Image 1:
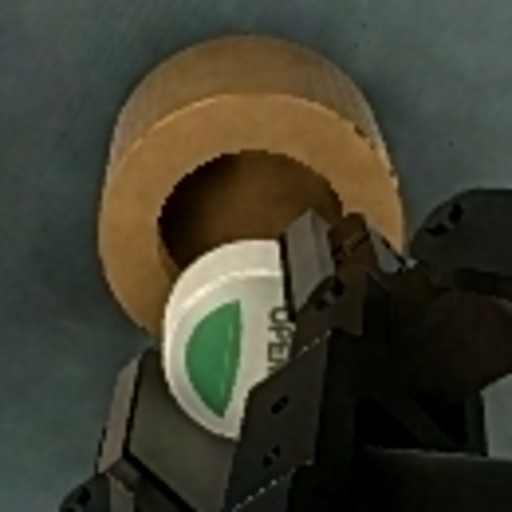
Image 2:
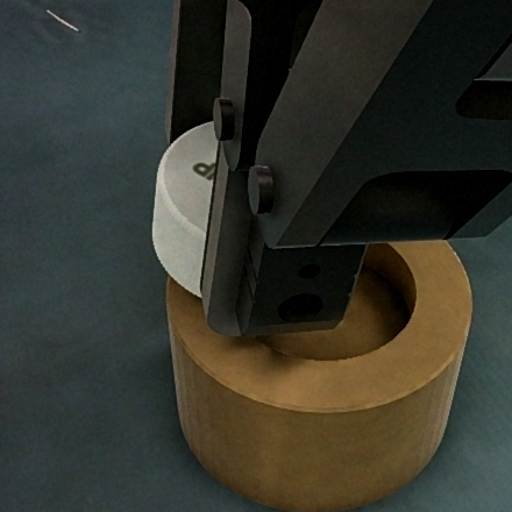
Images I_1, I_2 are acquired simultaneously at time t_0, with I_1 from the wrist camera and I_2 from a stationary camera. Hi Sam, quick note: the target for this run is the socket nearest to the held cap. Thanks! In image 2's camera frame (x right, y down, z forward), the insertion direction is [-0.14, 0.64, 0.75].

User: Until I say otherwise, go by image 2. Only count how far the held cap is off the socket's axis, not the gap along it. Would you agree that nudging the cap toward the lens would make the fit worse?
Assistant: No
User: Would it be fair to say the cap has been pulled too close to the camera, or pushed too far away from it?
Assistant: pushed
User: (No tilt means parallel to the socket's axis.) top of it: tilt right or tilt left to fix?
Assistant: left
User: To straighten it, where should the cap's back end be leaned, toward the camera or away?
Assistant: It should be leaned away from the camera.
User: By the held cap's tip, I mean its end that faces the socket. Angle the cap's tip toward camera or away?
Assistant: toward
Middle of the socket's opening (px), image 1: (252, 239)
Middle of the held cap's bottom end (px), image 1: (256, 325)
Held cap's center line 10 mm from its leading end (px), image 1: (257, 350)
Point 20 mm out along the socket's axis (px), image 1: (258, 299)
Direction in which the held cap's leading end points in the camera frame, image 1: [-0.07, -0.39, 0.92]
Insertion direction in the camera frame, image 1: [-0.09, -0.51, 0.86]
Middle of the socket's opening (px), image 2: (322, 286)
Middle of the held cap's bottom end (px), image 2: (247, 239)
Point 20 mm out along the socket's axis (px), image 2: (328, 199)
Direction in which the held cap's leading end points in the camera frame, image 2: [-0.26, 0.59, 0.76]
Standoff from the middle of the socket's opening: 4 mm
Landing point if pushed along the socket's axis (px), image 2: (247, 256)
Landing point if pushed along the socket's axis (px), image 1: (254, 313)
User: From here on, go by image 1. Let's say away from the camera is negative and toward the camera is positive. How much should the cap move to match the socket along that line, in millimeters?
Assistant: +14 mm
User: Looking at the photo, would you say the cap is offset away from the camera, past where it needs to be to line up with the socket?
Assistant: Yes
